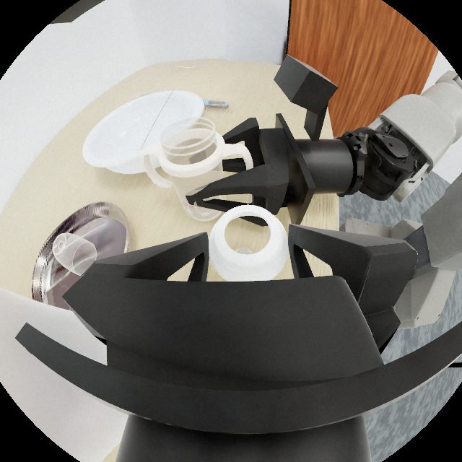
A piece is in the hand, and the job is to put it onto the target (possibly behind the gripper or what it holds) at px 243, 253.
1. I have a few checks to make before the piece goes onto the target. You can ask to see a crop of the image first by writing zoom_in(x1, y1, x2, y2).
zoom_in(180, 190, 300, 310)
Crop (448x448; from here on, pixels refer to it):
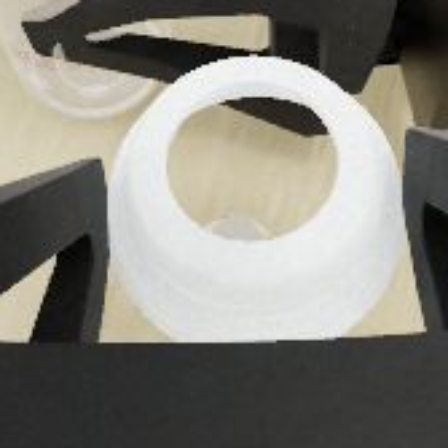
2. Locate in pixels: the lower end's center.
(255, 213)
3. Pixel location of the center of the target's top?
(236, 236)
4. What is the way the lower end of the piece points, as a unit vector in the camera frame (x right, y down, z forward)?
[0.11, 0.42, 0.90]
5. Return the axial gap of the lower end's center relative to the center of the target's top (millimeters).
16.5 mm
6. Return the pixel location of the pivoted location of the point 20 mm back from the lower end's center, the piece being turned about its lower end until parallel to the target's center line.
(262, 164)
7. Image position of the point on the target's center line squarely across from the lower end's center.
(238, 204)
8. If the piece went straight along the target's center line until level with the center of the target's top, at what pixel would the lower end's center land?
(251, 244)
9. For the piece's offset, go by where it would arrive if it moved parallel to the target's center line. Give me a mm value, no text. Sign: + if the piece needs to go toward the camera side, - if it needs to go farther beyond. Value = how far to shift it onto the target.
-1.3
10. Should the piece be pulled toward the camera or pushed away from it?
pushed
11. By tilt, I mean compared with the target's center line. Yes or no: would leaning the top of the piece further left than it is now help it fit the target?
no
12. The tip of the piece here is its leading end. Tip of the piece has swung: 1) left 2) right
2
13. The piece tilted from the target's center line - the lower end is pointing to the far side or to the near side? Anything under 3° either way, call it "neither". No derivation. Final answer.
neither
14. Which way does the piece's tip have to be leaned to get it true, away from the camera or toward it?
Toward
